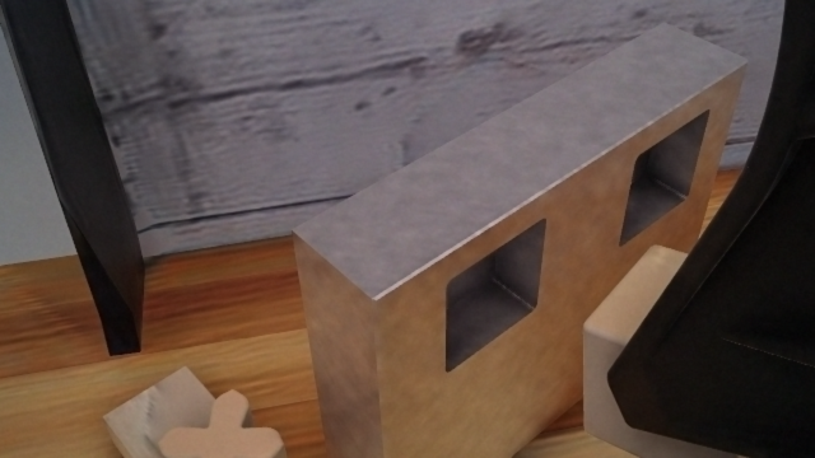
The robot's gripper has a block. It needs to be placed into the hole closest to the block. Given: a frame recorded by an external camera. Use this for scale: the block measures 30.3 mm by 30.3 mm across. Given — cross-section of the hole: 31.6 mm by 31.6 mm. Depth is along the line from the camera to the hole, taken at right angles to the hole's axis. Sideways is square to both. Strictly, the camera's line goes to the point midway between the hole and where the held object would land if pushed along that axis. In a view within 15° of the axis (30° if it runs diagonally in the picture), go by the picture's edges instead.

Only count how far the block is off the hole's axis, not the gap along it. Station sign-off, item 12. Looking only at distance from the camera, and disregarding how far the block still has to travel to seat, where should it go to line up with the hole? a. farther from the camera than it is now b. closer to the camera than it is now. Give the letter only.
a
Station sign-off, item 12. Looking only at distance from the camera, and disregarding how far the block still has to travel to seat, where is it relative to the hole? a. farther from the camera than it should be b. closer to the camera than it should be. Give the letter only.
b
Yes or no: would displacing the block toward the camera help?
No
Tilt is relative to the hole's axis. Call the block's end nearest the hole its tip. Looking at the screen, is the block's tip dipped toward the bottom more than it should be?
Yes
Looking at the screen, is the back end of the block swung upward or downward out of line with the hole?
upward
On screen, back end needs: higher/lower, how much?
Lower, 15°
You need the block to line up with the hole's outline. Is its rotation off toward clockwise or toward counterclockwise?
It's off toward clockwise.
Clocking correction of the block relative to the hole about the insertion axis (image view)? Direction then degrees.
CCW 2 deg
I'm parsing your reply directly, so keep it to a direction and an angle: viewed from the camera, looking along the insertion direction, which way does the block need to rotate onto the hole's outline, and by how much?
counterclockwise 2°
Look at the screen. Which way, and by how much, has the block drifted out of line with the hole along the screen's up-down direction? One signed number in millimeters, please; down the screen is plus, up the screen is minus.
-8.7 mm
